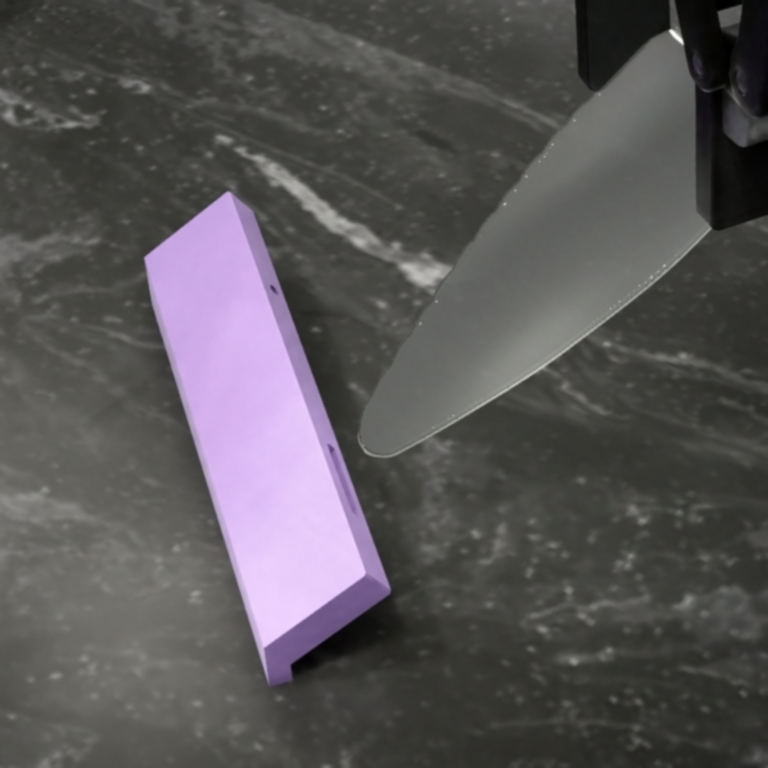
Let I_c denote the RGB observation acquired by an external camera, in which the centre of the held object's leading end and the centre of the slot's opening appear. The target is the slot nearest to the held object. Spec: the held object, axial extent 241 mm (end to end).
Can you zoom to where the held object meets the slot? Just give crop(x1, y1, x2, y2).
crop(180, 210, 540, 570)
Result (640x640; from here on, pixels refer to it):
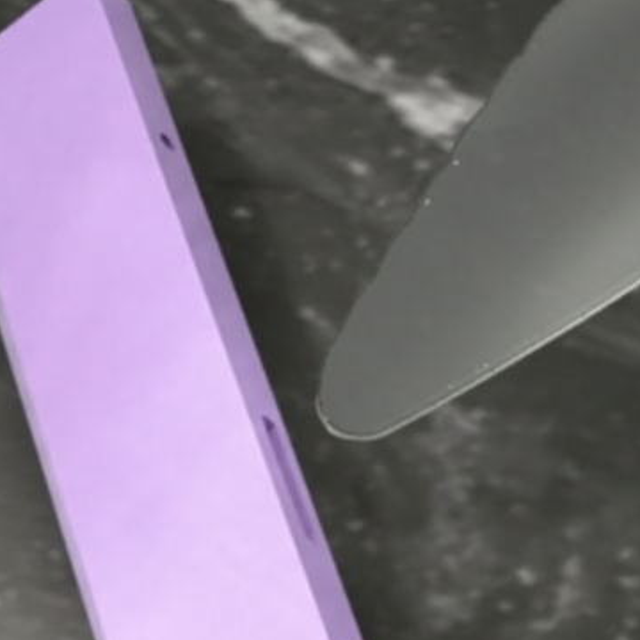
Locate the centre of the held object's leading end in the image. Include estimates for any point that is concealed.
(321, 420)
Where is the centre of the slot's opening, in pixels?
(289, 479)
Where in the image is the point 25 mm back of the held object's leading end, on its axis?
(458, 296)
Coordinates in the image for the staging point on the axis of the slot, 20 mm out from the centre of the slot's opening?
(407, 393)
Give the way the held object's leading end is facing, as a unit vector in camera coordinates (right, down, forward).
[-0.73, 0.66, 0.18]
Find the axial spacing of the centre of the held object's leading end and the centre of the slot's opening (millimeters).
6.0
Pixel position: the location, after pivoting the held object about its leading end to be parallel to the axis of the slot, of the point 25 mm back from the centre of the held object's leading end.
(467, 313)
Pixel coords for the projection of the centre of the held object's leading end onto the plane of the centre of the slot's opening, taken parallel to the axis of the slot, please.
(286, 446)
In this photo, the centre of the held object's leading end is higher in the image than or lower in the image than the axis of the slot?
higher
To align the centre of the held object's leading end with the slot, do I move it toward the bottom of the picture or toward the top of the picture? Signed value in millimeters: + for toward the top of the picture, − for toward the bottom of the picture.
-3.8
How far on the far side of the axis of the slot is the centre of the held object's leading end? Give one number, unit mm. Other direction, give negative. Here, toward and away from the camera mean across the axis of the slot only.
7.5
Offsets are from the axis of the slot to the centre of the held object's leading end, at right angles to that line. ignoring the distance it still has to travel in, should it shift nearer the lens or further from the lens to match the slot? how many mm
nearer the lens, 7.5 mm
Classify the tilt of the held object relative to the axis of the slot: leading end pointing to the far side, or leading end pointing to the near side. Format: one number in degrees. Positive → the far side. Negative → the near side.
-5
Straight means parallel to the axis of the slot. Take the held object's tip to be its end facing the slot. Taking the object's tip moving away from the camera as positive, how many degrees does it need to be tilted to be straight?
5°
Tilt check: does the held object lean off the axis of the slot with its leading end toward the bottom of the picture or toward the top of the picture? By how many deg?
6 degrees down
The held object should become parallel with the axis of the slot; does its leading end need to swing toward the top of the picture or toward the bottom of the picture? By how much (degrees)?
6 degrees up
